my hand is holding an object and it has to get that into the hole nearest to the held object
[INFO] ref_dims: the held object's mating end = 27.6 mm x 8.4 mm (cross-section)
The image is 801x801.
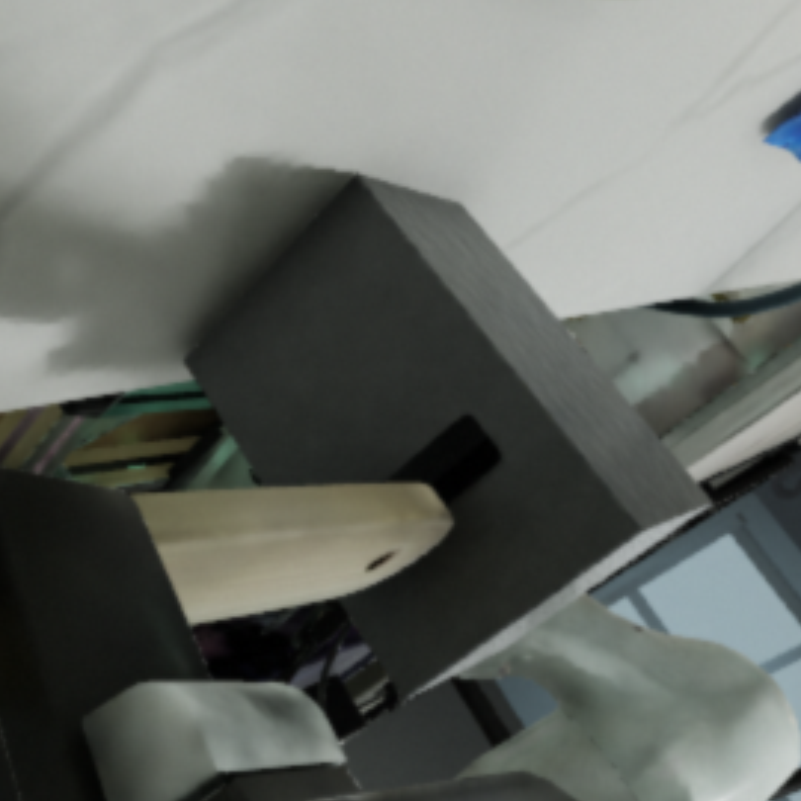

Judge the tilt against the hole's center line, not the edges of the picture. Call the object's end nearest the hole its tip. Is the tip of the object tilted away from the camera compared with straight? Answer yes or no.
yes
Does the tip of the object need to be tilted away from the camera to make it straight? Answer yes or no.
no
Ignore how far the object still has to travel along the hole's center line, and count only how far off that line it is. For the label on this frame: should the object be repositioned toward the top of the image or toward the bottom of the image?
Top
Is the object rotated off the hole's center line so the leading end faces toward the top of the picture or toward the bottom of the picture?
down
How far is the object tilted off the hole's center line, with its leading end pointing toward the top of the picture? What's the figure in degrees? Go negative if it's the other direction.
-4
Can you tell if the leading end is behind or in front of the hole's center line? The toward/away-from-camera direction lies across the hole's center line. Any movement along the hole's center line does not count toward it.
behind
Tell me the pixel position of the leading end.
(413, 537)
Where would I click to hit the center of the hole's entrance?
(429, 481)
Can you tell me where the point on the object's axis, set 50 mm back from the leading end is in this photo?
(285, 548)
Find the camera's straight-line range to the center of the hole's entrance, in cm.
21.5 cm
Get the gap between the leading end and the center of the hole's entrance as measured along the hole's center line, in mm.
2.5 mm
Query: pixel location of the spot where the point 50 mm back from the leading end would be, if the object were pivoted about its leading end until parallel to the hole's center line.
(269, 576)
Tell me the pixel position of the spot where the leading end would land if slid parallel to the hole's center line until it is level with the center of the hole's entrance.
(419, 535)
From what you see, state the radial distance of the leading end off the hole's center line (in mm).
11.2 mm
